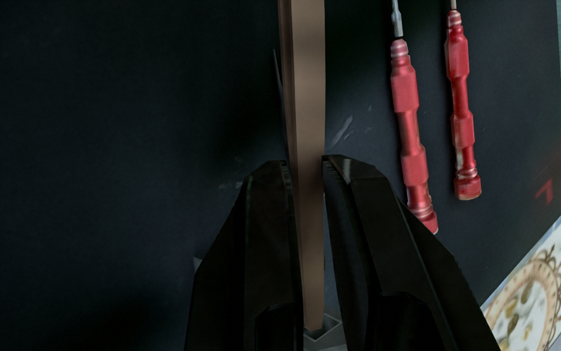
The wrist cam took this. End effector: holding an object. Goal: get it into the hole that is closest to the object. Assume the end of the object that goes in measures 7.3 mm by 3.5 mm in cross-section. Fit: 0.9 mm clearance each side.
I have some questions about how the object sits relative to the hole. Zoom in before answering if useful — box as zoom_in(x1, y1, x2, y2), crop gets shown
zoom_in(250, 141, 460, 351)
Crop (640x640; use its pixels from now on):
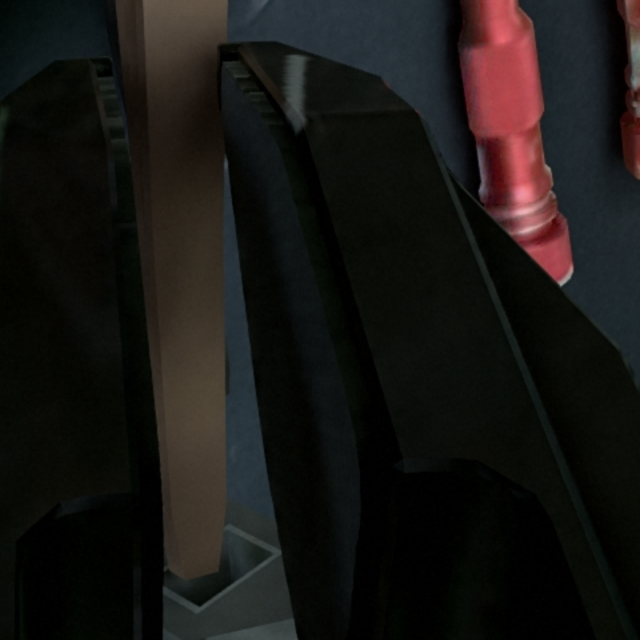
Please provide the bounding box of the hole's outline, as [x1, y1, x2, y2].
[152, 529, 274, 607]
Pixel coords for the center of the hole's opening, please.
(213, 566)
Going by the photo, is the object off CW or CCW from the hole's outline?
It's off 13° CW.
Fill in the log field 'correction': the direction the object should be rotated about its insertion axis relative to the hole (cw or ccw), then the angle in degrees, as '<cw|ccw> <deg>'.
ccw 13
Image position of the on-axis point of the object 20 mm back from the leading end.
(183, 327)
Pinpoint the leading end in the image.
(193, 571)
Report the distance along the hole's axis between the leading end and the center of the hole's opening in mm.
1.3 mm
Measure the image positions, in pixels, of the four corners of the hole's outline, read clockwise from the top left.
(152, 579), (227, 529), (274, 554), (199, 607)
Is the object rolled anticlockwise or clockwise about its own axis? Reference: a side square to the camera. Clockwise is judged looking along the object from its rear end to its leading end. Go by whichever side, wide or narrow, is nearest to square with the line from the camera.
Anticlockwise
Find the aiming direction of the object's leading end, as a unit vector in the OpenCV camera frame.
[0.04, 1.00, 0.04]
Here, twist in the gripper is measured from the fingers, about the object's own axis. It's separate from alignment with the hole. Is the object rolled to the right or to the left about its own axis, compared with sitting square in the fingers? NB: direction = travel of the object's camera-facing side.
Right
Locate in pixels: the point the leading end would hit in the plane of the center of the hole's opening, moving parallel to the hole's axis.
(195, 584)
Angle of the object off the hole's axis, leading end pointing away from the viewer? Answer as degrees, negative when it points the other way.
-14
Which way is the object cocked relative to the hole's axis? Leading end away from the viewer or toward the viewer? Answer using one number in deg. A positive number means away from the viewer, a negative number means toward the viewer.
-14
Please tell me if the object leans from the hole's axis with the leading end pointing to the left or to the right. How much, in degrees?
2 degrees left
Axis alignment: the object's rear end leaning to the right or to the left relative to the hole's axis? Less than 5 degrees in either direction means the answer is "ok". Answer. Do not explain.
ok
